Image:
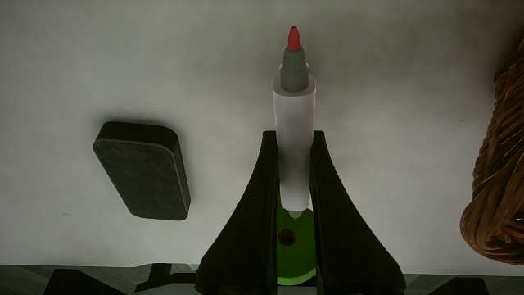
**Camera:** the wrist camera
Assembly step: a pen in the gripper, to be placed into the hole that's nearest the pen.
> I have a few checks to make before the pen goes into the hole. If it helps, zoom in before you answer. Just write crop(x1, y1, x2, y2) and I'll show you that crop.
crop(250, 170, 350, 270)
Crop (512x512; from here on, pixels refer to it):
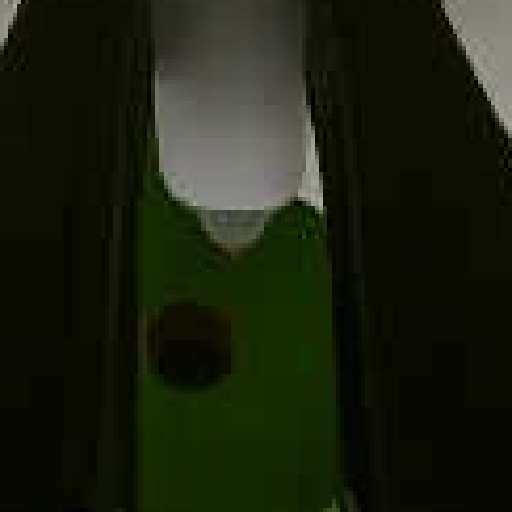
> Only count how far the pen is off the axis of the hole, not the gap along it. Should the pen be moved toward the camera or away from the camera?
toward the camera
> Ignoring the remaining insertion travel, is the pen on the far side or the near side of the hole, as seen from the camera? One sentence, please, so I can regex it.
It is on the far side.
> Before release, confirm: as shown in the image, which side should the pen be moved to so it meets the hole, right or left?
Left
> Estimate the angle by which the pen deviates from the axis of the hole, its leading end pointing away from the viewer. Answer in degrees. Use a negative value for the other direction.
-5.9
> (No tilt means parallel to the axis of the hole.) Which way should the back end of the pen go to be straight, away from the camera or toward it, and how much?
Toward the camera, 5.9 degrees.
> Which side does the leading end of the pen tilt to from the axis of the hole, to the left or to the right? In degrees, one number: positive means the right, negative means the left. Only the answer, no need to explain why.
0.1
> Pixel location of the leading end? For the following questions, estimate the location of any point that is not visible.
(234, 256)
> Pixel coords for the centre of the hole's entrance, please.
(190, 344)
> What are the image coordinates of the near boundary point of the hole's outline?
(190, 388)
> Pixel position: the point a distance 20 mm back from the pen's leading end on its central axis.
(233, 164)
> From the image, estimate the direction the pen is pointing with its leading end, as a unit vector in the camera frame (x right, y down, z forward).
[0.08, 0.69, 0.72]
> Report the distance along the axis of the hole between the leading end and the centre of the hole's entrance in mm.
13 mm
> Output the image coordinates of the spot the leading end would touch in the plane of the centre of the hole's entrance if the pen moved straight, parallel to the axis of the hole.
(234, 297)
